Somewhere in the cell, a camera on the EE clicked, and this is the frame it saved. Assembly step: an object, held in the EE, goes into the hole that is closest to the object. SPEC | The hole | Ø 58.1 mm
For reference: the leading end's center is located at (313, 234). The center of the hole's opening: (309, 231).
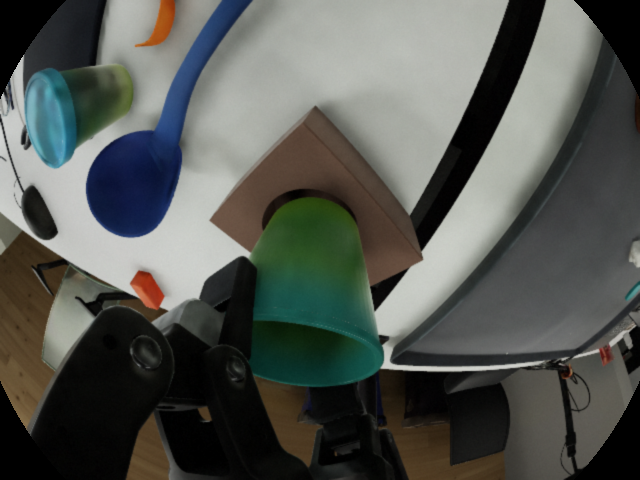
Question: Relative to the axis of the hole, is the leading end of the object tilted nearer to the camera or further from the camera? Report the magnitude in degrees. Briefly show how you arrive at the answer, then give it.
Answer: Leading end at (313, 234)
50 mm back along its center line: (301, 306)
If it were straight, that would be at (300, 307)
The difference has a component of 1.4 px nearer to the camera
At about 1.21 px/mm, that's 1.4 / 1.21 = 1.2 mm
Its back end leans asin(1.2 / 50) = 1° that way, so its leading end points further from the camera
Answer: 1° further
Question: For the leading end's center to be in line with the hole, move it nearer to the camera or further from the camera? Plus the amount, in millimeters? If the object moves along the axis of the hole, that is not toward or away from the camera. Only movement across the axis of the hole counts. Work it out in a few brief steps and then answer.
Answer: Leading end at (313, 234), hole at (309, 231)
Gap along the axis ≈ 3.2 mm
Pushed straight in, it lands at (314, 231)
Its miss has a component of 1.4 px nearer to the camera
Scale that way ≈ 1.3 px/mm
Offset = 1.4 / 1.3 = 1.1 mm
Answer: 1.1 mm further
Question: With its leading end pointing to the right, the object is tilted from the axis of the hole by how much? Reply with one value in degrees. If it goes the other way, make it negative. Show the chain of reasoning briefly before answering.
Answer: Leading end at (313, 234)
50 mm back along its center line: (301, 306)
If it were straight, that would be at (300, 307)
The difference has a component of 0.8 px to the right
At about 2.3 px/mm, that's 0.8 / 2.3 = 0.3 mm
Its back end leans asin(0.3 / 50) = 0° that way
Answer: 0
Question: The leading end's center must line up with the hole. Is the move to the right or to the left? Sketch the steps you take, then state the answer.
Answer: Leading end at (313, 234), hole at (309, 231)
Gap along the axis ≈ 3.2 mm
Pushed straight in, it lands at (314, 231)
Its miss has a component of 4.5 px to the right
Scale that way ≈ 1.69 px/mm
Offset = 4.5 / 1.69 = 2.7 mm
Answer: left
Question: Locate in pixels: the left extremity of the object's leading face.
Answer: (270, 226)
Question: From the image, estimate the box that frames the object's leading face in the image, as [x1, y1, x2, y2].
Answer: [270, 196, 358, 265]
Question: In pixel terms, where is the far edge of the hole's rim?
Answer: (303, 264)
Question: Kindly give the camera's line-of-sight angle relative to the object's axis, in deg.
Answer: 39
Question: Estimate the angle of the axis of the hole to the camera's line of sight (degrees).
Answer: 40
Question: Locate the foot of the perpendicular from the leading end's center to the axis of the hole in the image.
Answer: (308, 235)
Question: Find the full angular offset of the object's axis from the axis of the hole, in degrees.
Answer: 1
